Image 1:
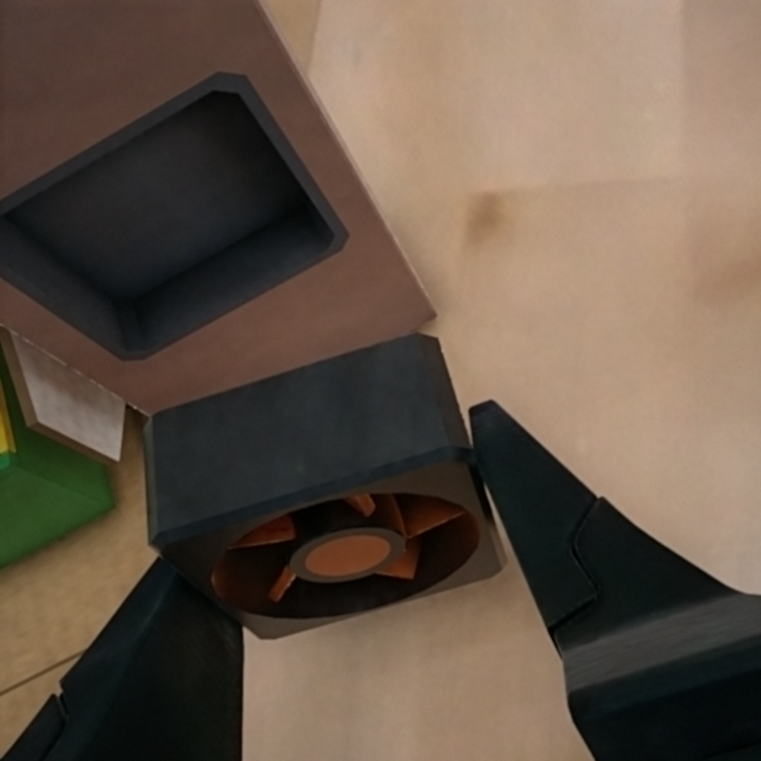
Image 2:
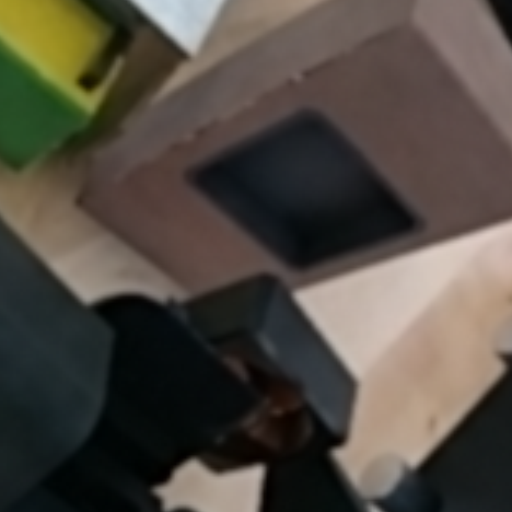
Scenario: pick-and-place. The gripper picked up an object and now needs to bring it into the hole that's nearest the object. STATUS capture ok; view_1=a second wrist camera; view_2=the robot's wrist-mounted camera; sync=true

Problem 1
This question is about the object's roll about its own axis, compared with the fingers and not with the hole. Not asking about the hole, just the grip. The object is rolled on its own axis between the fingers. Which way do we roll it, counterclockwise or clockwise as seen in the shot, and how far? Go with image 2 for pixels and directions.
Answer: Counterclockwise, 10°
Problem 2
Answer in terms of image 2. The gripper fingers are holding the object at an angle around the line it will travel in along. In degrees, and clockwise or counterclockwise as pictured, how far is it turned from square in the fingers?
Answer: 10 degrees, clockwise
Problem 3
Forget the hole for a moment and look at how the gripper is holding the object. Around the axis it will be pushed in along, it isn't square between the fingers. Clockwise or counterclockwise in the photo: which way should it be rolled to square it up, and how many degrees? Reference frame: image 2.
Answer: counterclockwise, 10 degrees
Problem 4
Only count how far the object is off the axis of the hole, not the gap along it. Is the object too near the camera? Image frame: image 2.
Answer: No
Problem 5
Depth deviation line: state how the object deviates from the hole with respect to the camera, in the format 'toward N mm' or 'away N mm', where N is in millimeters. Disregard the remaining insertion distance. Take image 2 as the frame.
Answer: away 15 mm
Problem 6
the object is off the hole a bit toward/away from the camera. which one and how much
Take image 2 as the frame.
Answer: away, 15 mm
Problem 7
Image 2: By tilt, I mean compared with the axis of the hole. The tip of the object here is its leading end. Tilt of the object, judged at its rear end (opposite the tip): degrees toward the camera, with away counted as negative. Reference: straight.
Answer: 12°
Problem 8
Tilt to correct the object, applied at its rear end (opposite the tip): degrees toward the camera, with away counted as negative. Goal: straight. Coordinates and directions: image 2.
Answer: -12°
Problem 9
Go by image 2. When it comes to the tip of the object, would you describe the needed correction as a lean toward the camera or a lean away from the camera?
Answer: Toward
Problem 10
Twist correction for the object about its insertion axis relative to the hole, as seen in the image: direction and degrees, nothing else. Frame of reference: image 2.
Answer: counterclockwise 7°
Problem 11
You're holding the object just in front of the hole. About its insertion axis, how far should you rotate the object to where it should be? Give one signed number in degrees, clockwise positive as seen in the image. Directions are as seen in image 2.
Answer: -7°
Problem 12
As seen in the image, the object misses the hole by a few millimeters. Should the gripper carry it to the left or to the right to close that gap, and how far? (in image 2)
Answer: To the right, 2 mm
